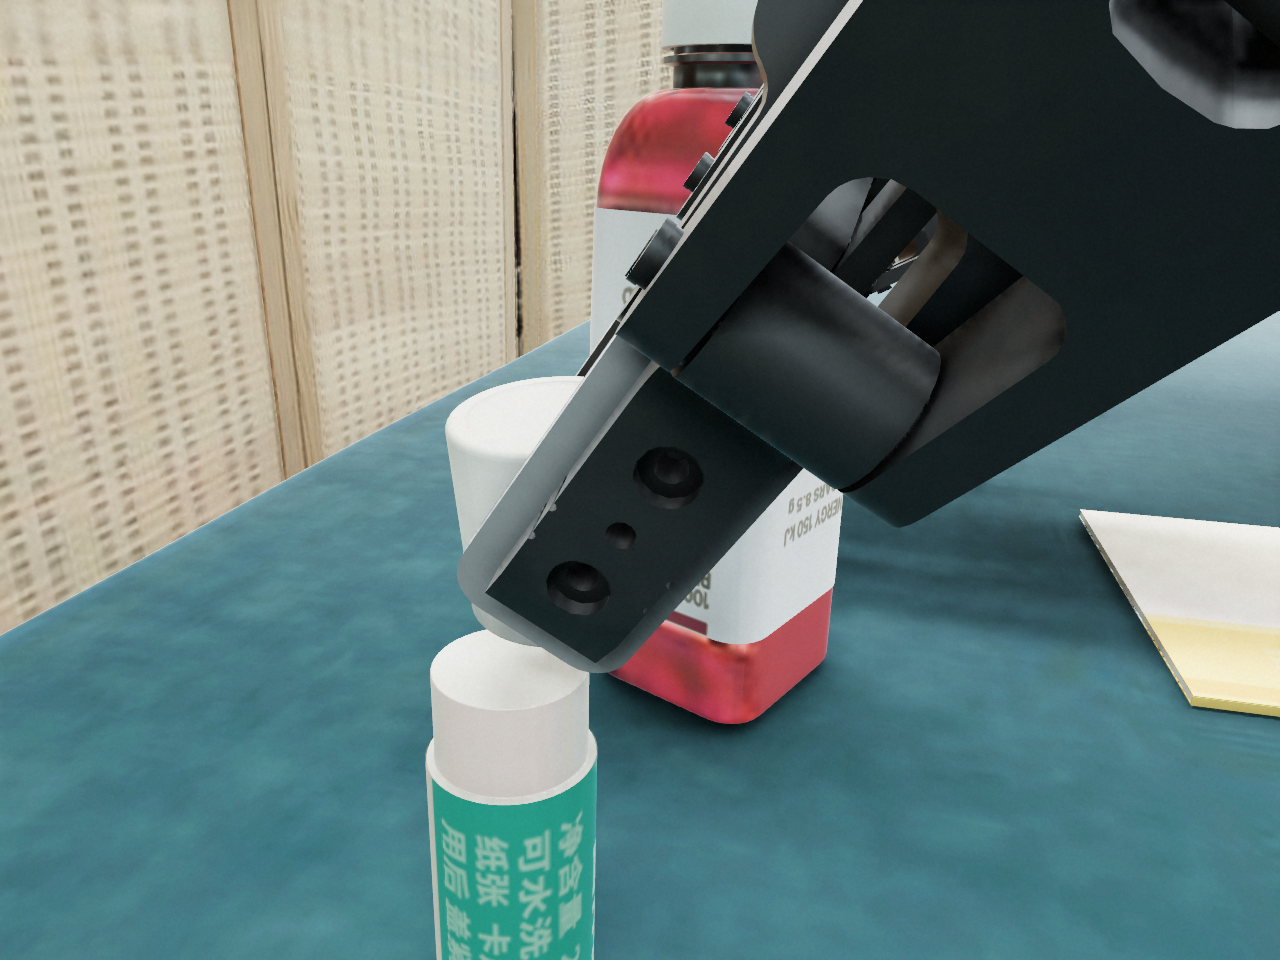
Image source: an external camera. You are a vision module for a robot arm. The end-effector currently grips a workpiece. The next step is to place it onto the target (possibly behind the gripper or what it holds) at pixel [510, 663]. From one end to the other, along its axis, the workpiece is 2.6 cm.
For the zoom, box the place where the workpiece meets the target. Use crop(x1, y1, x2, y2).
crop(310, 310, 820, 820)
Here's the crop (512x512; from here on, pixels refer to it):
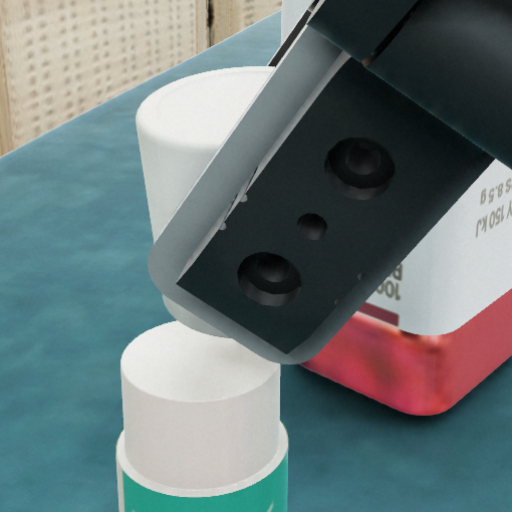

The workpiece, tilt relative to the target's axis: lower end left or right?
Right

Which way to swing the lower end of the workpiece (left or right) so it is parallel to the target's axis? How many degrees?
5 degrees left

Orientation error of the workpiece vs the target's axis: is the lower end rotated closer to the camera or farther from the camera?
Farther

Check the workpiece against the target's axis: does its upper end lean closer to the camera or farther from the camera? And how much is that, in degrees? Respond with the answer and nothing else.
6 degrees closer

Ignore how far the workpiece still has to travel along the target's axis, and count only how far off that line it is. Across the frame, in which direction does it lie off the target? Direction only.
right

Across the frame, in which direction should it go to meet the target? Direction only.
left

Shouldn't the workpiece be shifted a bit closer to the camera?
No

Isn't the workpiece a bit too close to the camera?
Yes
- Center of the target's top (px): (201, 355)
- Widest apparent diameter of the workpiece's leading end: 190 px
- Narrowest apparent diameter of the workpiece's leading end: 104 px
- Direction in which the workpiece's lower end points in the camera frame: [0.05, 0.89, 0.45]
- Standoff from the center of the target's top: 12.4 mm
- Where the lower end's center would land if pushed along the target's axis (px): (258, 363)
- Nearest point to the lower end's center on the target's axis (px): (199, 274)
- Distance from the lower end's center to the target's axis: 8.2 mm
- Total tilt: 8 degrees
